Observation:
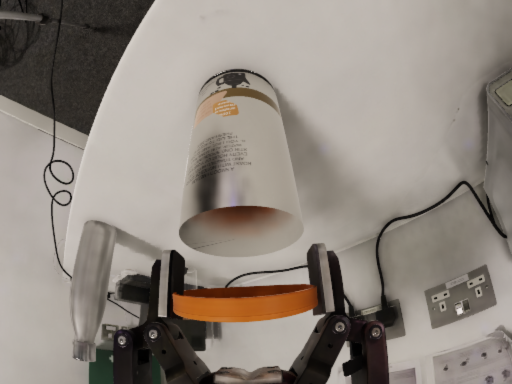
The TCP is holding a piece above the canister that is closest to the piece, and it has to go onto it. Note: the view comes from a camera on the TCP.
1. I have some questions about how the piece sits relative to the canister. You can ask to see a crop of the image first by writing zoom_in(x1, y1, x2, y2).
zoom_in(110, 154, 340, 384)
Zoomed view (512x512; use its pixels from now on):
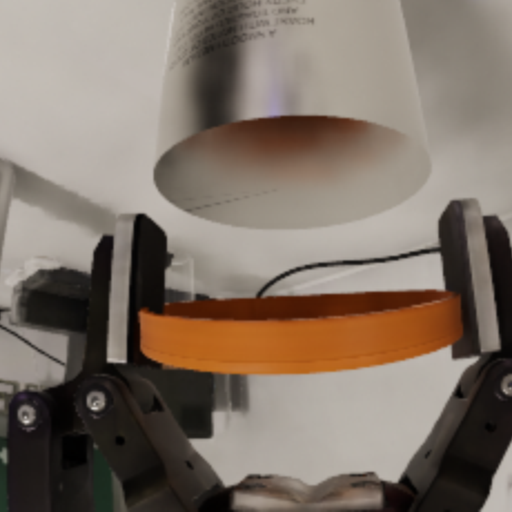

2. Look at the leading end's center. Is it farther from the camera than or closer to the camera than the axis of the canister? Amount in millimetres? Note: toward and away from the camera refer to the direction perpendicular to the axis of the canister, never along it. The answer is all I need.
0.7 mm farther

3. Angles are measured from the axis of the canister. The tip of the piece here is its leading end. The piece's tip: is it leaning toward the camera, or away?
toward

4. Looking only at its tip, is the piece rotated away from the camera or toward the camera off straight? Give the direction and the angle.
Toward the camera, 15°

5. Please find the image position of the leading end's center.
(299, 304)

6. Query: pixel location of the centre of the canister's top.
(293, 186)

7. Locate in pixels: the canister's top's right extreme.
(429, 178)

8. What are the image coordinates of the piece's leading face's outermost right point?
(453, 290)

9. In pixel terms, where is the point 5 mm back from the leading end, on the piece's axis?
(301, 324)

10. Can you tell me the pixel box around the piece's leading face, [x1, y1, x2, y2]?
[139, 289, 459, 321]

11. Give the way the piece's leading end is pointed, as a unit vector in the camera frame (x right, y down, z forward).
[-0.06, -0.94, 0.32]

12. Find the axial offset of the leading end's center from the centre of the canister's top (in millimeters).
31.1

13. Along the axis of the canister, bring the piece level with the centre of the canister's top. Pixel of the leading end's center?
(293, 187)

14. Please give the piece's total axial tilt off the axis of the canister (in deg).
15

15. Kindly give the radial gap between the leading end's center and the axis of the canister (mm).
0.7
